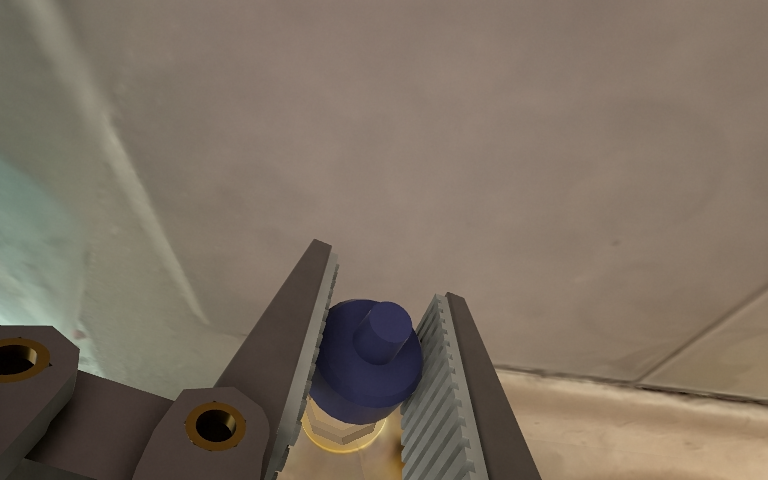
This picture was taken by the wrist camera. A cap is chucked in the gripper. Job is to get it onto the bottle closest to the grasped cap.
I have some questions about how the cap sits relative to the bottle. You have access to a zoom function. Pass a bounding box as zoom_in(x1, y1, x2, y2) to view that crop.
zoom_in(220, 260, 440, 480)
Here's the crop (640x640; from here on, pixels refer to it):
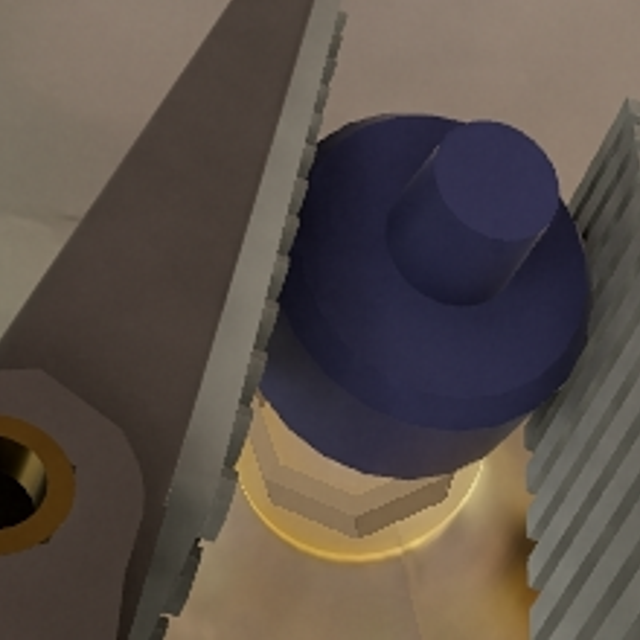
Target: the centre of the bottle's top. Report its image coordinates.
(360, 386)
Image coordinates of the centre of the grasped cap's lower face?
(395, 315)
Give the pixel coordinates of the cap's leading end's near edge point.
(399, 480)
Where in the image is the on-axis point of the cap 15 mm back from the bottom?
(461, 227)
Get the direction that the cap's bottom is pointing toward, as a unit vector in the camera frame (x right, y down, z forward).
[-0.35, 0.62, 0.70]
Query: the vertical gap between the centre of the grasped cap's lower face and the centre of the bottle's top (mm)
6.4 mm
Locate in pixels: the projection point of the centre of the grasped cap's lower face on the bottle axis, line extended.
(359, 356)
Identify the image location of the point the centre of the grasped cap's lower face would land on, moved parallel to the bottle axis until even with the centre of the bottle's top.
(394, 346)
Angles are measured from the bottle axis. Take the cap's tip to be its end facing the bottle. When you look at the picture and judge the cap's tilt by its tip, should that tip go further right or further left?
The tip should go further right.
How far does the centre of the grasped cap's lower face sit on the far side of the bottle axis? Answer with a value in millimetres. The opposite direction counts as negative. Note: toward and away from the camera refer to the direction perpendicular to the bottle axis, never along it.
3.2
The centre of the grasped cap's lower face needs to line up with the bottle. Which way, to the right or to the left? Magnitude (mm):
left, 2.8 mm
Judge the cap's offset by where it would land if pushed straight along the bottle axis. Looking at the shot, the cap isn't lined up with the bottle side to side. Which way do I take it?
Left
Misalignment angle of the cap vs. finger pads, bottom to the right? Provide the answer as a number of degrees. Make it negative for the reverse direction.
0
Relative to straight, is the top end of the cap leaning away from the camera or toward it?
It leans 2 degrees away from the camera.
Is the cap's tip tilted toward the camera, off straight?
Yes.
